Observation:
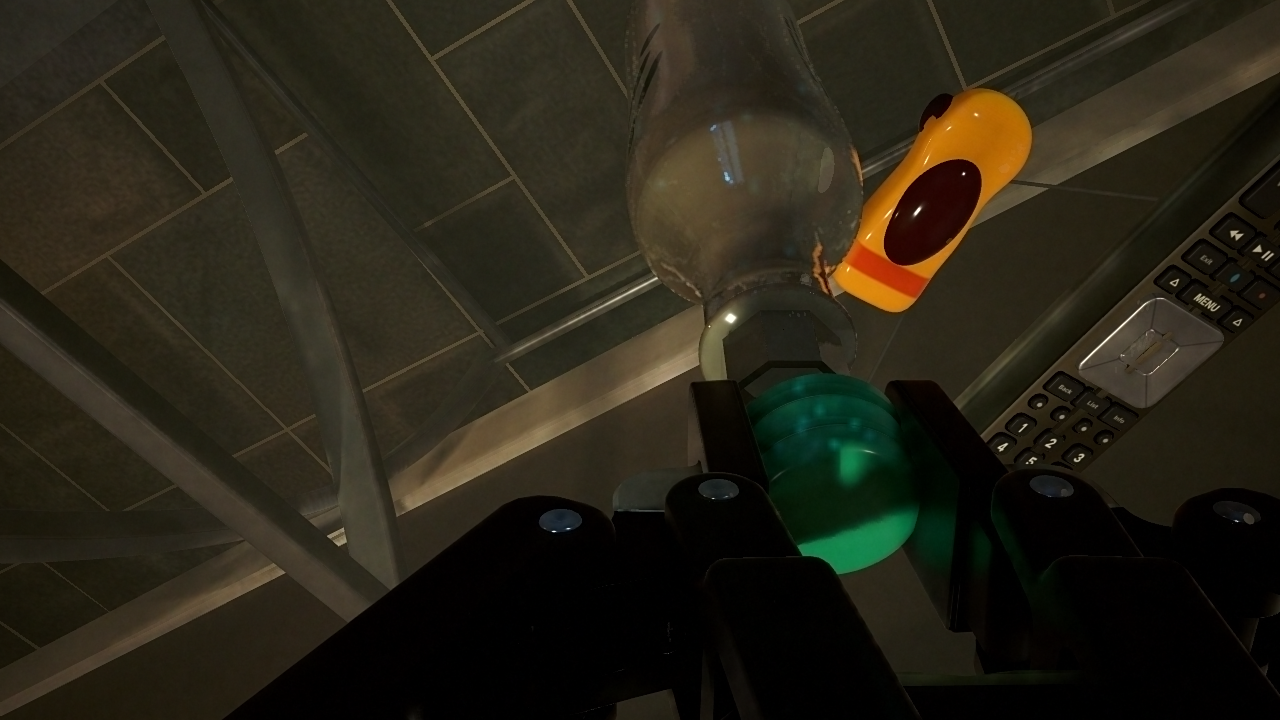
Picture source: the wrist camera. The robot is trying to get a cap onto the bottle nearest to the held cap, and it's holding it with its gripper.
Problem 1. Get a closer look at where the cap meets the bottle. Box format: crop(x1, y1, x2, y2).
crop(630, 280, 920, 570)
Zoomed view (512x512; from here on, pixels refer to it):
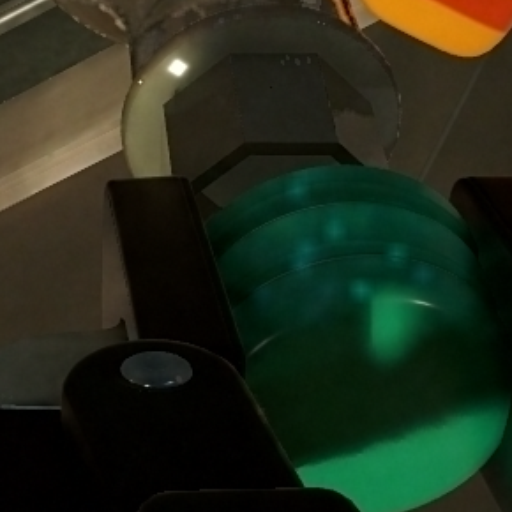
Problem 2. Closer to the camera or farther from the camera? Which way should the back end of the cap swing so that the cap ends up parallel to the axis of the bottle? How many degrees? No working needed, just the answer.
Farther, 1 deg
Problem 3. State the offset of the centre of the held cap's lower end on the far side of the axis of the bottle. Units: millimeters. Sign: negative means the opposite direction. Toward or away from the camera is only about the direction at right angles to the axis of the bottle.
2
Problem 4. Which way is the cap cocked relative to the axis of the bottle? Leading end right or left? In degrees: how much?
0 deg
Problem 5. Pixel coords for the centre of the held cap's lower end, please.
(326, 281)
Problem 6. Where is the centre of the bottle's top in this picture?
(281, 230)
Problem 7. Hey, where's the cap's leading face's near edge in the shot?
(302, 164)
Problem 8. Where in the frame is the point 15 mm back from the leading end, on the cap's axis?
(354, 402)
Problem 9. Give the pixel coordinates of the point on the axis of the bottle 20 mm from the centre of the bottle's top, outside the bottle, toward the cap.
(314, 390)
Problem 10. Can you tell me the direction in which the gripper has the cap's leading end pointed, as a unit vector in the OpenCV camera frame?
[-0.02, -0.58, 0.81]
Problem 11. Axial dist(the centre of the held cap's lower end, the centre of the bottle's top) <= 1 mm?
No
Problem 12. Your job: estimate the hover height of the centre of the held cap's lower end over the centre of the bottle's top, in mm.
6 mm
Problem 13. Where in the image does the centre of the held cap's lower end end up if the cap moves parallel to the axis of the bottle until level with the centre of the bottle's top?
(316, 238)
